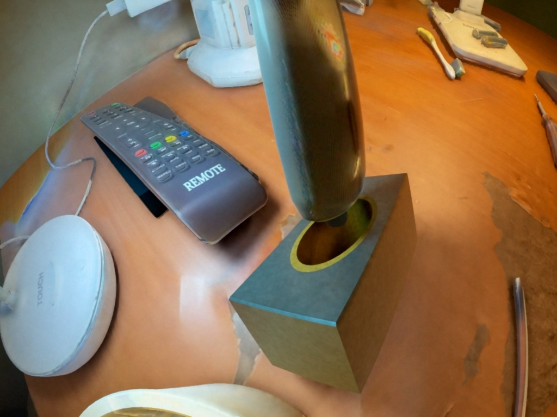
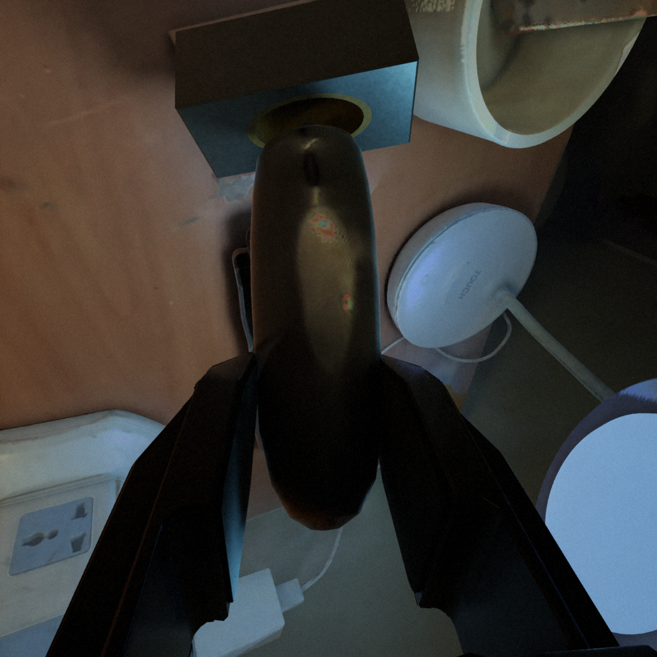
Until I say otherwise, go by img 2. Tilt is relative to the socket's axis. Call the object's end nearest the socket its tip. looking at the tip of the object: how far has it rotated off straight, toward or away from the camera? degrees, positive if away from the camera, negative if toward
+9°
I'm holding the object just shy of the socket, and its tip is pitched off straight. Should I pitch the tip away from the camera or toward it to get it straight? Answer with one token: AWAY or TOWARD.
TOWARD
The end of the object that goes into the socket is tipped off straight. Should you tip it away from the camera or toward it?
toward
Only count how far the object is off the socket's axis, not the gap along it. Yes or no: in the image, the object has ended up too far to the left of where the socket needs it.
Yes
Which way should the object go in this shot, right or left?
It should go right.
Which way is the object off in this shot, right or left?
It's off to the left.
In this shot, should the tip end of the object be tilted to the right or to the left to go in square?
It should be tilted to the left.
